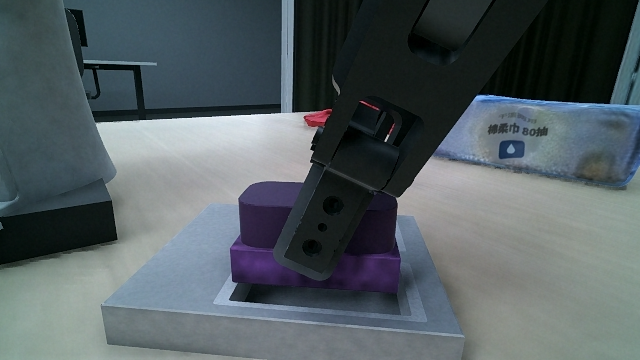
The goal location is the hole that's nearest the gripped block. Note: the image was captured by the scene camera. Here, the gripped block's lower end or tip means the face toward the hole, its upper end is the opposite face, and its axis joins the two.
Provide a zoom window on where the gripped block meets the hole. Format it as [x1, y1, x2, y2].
[200, 60, 500, 360]
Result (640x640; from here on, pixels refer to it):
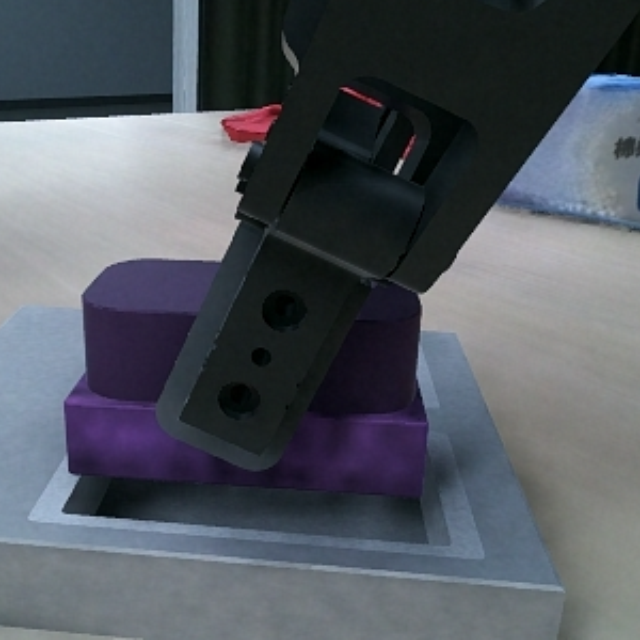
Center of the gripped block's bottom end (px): (250,440)
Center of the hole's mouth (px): (260,471)
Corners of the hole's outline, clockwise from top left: (113,414), (425,437), (452,546), (60,513)
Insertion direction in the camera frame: [-0.03, 0.95, 0.30]
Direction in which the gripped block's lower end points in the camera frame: [-0.01, 0.95, 0.30]
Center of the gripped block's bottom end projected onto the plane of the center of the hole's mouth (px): (250,448)

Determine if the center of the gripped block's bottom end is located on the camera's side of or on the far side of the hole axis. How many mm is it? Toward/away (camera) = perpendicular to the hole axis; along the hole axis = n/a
Far side, 7.7 mm

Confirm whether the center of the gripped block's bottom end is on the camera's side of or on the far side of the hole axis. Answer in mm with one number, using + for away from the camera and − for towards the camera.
7.7

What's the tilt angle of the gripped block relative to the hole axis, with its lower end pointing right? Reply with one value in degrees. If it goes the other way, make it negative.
1

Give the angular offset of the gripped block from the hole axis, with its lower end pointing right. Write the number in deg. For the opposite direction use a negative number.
1

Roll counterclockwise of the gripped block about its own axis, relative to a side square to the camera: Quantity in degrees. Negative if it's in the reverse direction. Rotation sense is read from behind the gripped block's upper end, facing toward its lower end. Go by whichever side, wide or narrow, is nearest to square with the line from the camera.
-6
